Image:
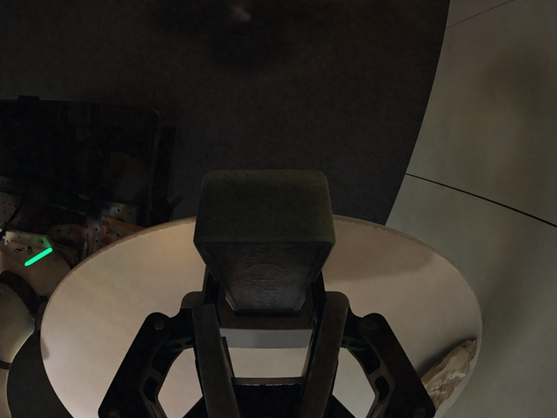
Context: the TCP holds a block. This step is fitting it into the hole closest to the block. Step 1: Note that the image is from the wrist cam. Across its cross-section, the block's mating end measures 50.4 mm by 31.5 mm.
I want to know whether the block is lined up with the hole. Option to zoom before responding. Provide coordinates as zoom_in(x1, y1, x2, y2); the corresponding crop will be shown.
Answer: zoom_in(120, 80, 400, 360)
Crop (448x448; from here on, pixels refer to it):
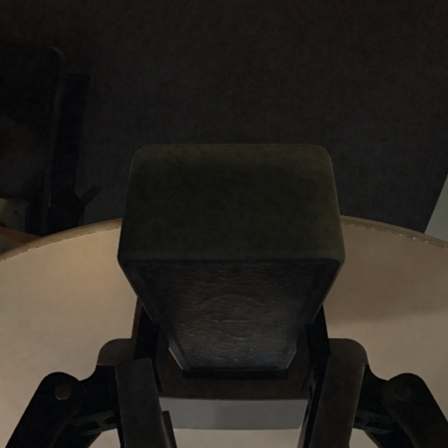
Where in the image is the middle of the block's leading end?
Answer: [234, 341]
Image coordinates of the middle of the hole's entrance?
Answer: [233, 349]
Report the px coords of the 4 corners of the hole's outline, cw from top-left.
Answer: [182, 320], [282, 323], [288, 379], [178, 377]
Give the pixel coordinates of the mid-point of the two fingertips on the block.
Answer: [232, 281]
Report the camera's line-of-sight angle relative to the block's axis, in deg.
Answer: 14.4°
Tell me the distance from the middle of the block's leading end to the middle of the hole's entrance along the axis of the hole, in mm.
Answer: 8.2 mm
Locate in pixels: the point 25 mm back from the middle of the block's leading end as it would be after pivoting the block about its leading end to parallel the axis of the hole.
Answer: [238, 311]
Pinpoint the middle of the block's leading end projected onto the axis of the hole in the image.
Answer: [234, 341]
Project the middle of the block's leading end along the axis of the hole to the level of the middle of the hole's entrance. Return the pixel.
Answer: [232, 349]
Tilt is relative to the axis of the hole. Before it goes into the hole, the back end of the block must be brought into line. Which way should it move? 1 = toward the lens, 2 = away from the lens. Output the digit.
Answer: 2
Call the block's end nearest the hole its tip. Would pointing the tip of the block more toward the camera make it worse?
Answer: No
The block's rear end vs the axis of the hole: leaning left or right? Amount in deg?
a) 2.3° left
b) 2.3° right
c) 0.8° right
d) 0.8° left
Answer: a
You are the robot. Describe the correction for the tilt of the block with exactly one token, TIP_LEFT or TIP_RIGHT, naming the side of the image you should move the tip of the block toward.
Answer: TIP_LEFT
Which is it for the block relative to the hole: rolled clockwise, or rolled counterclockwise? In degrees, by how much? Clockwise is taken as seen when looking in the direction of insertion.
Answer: 0.0°
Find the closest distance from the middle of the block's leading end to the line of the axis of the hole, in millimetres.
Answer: 0.3 mm
